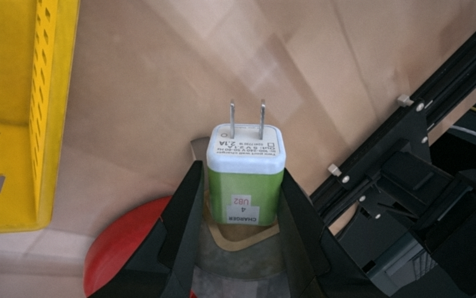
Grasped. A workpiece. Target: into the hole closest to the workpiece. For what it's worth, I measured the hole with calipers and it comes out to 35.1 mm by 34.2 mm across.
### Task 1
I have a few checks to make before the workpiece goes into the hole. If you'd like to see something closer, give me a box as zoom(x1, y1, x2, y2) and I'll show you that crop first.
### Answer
zoom(120, 48, 370, 298)
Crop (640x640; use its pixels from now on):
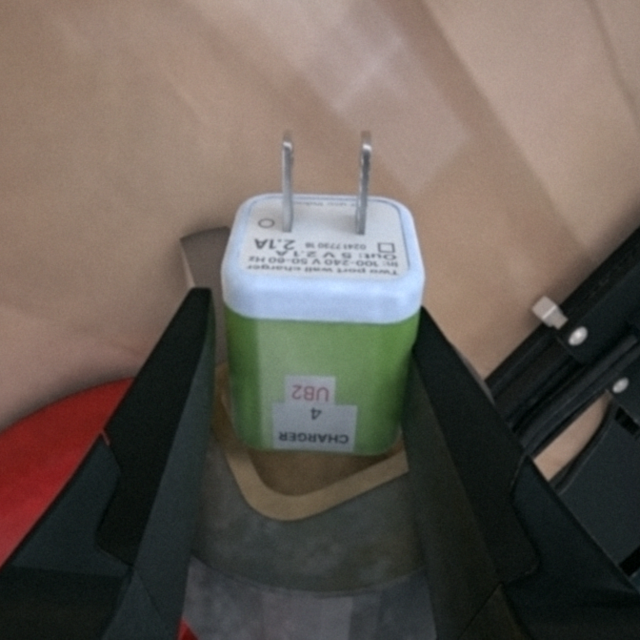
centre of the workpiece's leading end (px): (317, 396)
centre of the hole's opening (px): (317, 407)
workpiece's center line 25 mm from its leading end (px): (321, 300)
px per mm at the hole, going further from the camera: 3.8
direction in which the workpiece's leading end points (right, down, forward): [-0.01, 0.84, 0.54]
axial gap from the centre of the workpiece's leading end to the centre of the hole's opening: 3.6 mm
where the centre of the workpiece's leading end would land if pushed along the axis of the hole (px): (317, 407)
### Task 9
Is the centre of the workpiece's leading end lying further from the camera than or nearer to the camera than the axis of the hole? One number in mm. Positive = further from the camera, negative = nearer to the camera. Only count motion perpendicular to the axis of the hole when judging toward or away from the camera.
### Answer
0.0
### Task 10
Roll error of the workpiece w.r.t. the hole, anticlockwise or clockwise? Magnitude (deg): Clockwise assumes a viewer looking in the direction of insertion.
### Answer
29.0° clockwise
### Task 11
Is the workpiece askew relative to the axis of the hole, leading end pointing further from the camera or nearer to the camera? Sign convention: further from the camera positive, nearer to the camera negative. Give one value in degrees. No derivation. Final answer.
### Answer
-3.8
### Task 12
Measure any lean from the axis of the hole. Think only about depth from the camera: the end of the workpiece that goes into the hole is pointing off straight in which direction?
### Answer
Toward the camera
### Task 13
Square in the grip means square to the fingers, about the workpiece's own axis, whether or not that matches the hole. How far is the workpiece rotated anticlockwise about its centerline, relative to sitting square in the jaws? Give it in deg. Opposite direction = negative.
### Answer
-1.1
